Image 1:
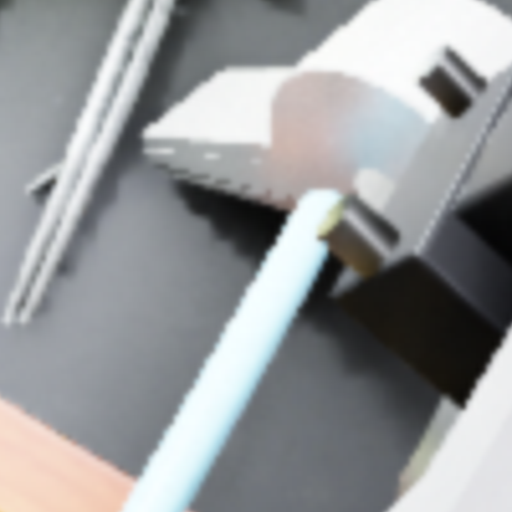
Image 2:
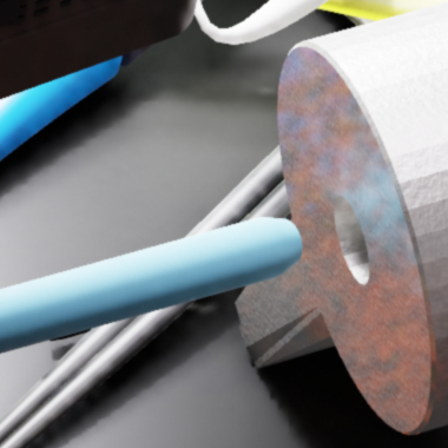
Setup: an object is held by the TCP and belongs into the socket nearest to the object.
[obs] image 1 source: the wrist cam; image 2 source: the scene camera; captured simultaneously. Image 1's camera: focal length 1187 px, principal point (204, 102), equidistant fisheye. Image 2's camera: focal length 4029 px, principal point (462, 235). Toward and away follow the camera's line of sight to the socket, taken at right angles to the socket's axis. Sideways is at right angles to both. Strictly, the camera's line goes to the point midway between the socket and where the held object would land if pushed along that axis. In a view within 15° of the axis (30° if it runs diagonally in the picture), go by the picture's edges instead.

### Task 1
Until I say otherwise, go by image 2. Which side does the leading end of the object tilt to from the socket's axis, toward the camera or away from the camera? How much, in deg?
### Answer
away, 21°
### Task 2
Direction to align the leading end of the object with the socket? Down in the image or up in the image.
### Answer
down
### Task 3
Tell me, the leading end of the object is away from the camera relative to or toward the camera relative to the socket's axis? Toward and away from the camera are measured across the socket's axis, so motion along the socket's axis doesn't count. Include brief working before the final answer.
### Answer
Image 2: leading end at (287, 241), socket at (351, 240)
Image 1: leading end at (326, 202), socket at (382, 198)
Let g be the gap along the axis, d the offset away from image 2's camera, and s the offset downward in image 2
s ≈ -2.4 mm
In image 2 it looks 9.0 mm out along the axis: 0.96 g + 0.27 d = 9.0
In image 1 it looks -6.8 mm across the axis (down is positive): -0.68 d + 0.73 s = -6.8
Solving: g = 7.3 mm, d = 7.4 mm
=> away
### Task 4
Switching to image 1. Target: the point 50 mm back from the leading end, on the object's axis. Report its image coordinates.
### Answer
(219, 396)
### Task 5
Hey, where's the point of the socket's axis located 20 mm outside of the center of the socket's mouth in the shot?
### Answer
(314, 263)
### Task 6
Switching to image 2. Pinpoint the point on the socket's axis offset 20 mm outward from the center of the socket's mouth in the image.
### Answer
(222, 277)
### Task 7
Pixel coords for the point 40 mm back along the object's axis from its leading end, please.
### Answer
(65, 303)
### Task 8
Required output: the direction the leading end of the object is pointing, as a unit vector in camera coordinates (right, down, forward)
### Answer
[0.75, -0.21, 0.62]
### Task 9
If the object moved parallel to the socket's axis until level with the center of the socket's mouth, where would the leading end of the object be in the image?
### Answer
(334, 228)
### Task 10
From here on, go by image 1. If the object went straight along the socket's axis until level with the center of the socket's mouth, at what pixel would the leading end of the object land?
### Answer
(351, 180)
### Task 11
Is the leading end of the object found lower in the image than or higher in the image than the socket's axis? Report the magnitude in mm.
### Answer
higher, 6.7 mm
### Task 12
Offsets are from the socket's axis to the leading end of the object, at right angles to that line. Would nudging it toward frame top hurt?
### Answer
Yes
